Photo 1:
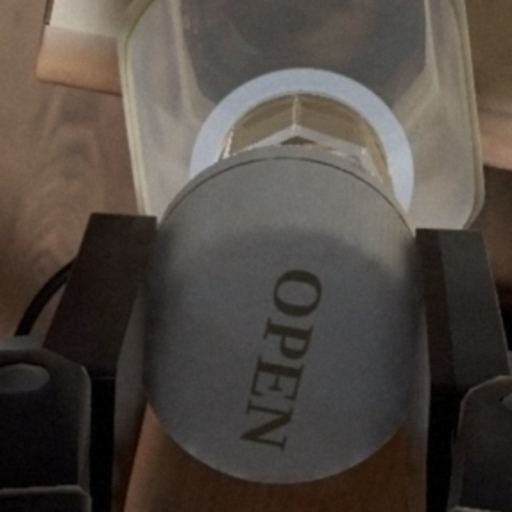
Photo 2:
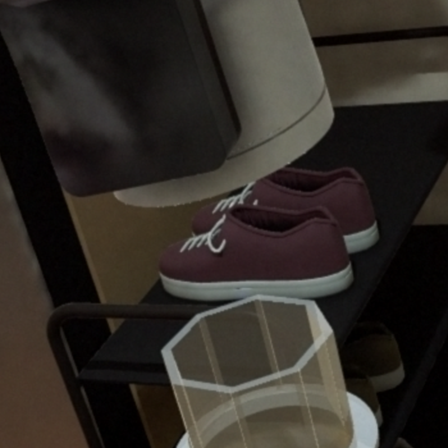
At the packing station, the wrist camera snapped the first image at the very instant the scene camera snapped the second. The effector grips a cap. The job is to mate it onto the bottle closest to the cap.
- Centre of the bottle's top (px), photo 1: (300, 219)
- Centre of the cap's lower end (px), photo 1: (284, 270)
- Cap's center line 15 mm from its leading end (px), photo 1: (281, 333)
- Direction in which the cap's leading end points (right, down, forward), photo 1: [-0.01, -0.20, 0.98]
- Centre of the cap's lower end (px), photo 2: (222, 150)
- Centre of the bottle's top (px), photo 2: (245, 340)
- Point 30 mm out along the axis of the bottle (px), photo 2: (194, 151)
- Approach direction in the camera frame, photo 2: [0.22, 0.81, 0.55]
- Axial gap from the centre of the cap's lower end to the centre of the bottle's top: 29 mm
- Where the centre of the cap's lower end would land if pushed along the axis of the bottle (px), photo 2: (269, 332)
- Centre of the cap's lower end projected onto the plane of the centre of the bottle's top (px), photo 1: (288, 195)

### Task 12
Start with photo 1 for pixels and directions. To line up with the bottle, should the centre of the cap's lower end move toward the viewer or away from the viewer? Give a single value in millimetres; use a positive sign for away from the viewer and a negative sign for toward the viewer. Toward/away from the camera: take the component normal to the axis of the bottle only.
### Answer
3

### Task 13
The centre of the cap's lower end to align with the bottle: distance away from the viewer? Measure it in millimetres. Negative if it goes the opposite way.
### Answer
3

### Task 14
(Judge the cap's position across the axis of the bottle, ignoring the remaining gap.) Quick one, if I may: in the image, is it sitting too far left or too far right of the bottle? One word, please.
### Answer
left

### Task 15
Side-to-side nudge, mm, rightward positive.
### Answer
2 mm

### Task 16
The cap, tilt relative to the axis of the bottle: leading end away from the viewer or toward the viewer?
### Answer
Toward

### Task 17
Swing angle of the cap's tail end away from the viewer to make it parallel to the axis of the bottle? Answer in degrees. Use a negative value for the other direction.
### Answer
-6

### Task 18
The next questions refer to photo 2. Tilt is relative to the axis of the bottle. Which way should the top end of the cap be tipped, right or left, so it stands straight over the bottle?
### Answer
It should be tipped right.

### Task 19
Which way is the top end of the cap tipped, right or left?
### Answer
It's tipped left.
